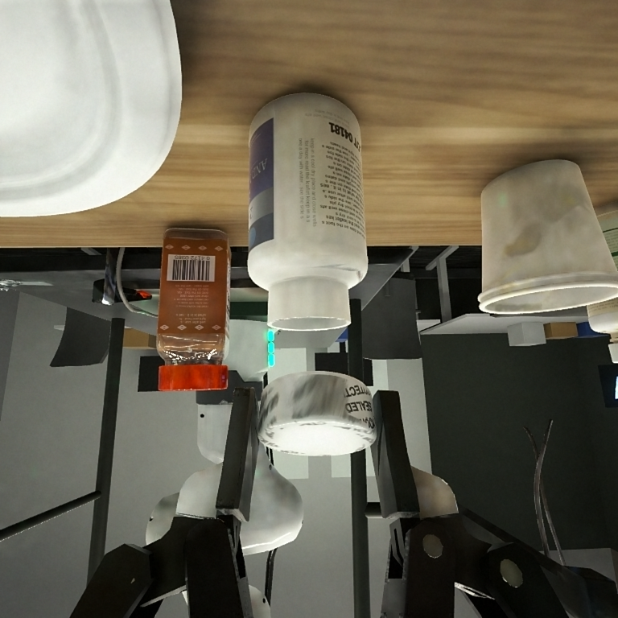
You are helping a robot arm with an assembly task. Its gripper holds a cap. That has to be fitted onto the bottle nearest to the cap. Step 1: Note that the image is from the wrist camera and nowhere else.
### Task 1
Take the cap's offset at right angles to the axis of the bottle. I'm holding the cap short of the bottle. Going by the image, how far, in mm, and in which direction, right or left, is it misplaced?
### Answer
2 mm, right

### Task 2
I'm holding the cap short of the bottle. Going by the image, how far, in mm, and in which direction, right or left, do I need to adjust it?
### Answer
2 mm, left

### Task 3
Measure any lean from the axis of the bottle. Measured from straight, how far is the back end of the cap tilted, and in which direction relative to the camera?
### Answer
26°, toward the camera
